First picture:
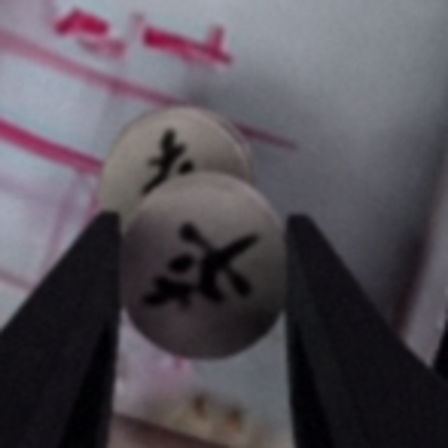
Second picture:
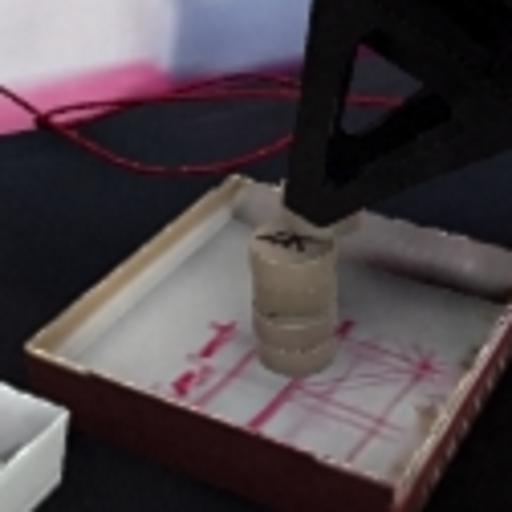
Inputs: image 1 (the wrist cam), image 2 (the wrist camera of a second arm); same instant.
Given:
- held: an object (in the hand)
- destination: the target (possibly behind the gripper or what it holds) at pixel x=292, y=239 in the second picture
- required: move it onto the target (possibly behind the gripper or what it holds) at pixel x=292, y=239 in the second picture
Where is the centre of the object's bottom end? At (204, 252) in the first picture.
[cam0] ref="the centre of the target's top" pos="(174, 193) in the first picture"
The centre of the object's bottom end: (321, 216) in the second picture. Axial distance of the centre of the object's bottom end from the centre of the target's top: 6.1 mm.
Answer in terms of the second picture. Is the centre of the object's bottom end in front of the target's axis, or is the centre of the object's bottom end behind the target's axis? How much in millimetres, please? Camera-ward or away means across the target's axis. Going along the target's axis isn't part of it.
4 mm behind
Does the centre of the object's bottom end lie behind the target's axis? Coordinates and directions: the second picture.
yes
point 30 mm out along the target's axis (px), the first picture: (161, 244)
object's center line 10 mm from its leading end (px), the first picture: (203, 273)
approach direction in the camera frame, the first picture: [0.01, 0.00, 1.00]
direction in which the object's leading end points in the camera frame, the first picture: [0.01, -0.02, 1.00]
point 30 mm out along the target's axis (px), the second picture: (293, 151)
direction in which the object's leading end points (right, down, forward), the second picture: [-0.02, 0.84, 0.55]
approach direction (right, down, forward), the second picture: [0.00, 0.84, 0.54]
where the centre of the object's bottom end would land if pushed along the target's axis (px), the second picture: (321, 233)
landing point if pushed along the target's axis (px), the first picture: (204, 241)
